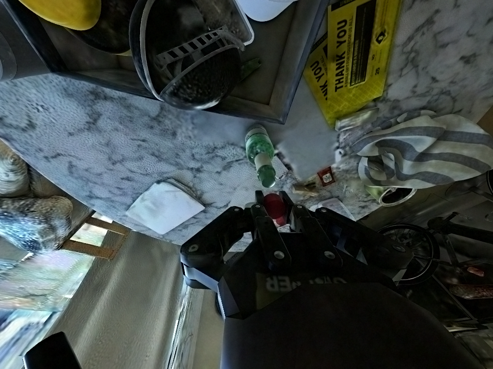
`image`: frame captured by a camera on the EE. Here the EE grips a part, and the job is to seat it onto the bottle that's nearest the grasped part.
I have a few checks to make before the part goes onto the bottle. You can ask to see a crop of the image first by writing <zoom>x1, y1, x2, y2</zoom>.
<zoom>230, 150, 330, 250</zoom>
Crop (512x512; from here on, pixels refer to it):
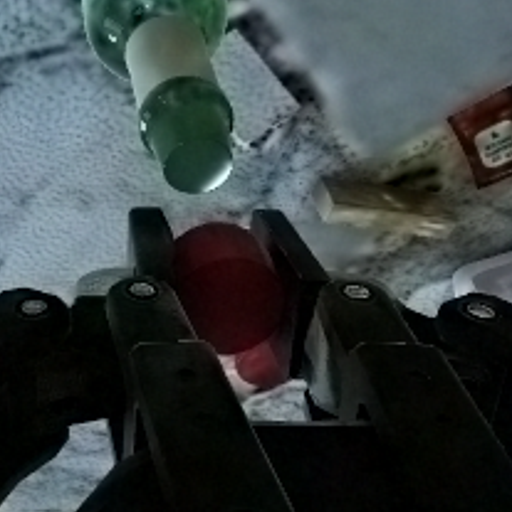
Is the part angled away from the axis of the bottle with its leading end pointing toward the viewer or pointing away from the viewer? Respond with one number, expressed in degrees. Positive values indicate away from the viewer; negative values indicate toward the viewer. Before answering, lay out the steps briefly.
If it were straight, the part would be seen about 47° from end-on
It's seen about 34° from end-on
Its tail end leans 47 - 34 = 13° toward the viewer, so its leading end points away from the viewer
So: 13
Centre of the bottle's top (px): [198, 167]
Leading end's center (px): [214, 268]
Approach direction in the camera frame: [-0.05, -0.62, 0.78]
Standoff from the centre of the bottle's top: 34.4 mm
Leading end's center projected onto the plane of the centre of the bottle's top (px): [189, 170]
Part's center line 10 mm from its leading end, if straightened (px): [223, 303]
